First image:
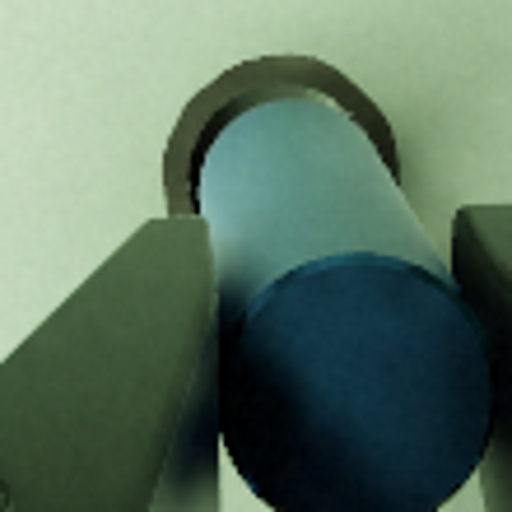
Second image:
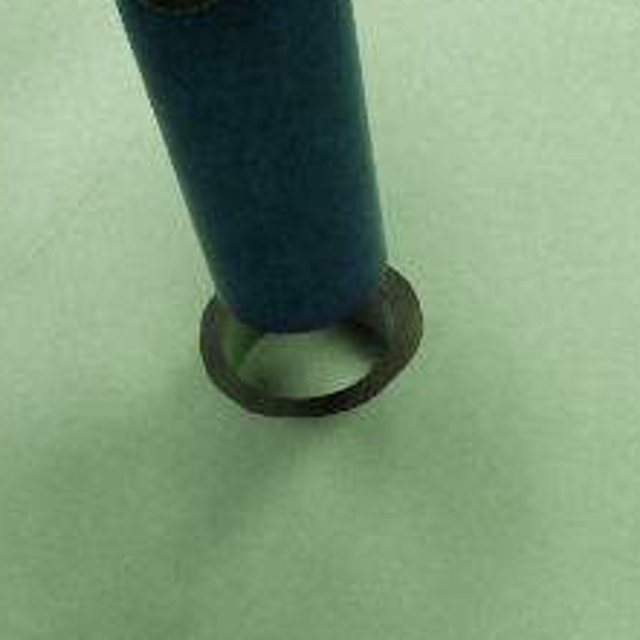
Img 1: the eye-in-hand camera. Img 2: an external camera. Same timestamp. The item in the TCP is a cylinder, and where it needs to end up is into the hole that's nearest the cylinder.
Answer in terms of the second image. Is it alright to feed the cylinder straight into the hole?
Yes. It's lined up and straight, so push it straight in.
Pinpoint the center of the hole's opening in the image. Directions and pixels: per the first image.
(281, 178)
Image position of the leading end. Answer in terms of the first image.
(291, 190)
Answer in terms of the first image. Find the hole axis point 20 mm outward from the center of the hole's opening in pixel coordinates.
(300, 225)
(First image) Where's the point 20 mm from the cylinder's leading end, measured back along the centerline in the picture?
(311, 252)
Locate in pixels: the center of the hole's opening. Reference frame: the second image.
(306, 327)
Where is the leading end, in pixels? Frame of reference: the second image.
(301, 269)
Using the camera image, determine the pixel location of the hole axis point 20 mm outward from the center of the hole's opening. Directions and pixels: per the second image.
(275, 165)
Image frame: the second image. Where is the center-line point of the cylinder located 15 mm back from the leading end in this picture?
(269, 134)
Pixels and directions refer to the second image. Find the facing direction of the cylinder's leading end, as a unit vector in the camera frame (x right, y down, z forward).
[0.18, 0.47, 0.86]
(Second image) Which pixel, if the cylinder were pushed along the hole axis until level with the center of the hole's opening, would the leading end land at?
(312, 329)
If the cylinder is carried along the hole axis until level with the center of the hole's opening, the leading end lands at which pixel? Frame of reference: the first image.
(284, 172)
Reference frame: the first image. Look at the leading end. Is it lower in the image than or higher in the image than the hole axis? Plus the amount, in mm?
0.5 mm higher
